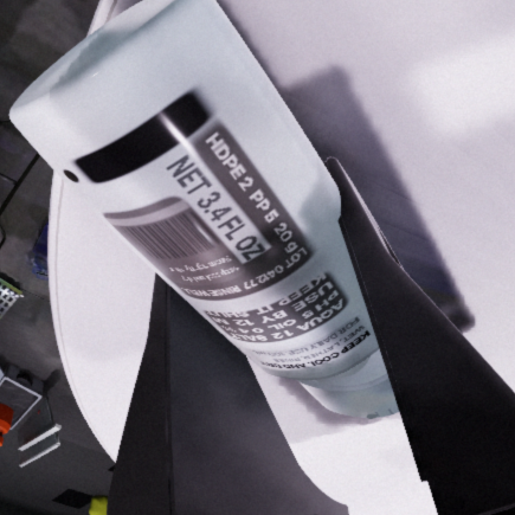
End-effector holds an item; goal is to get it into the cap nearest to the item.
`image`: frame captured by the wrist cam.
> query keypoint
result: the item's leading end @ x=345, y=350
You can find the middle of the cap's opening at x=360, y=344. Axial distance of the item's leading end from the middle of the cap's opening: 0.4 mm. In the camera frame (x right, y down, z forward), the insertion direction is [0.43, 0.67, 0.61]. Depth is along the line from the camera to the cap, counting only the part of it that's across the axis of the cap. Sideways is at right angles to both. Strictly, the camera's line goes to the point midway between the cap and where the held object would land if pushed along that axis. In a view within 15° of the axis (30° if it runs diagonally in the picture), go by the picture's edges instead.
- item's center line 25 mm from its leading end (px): x=307, y=307
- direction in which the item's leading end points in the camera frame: [0.45, 0.64, 0.62]
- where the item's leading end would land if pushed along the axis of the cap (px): x=345, y=351
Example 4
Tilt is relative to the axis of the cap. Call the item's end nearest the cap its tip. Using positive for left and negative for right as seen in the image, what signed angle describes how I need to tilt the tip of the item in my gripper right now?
2°
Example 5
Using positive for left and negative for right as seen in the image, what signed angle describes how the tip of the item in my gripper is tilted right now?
-2°
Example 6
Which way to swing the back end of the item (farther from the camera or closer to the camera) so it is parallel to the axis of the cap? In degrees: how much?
1 degree farther
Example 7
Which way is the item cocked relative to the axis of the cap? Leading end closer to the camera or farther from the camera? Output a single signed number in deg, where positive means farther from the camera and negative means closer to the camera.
1
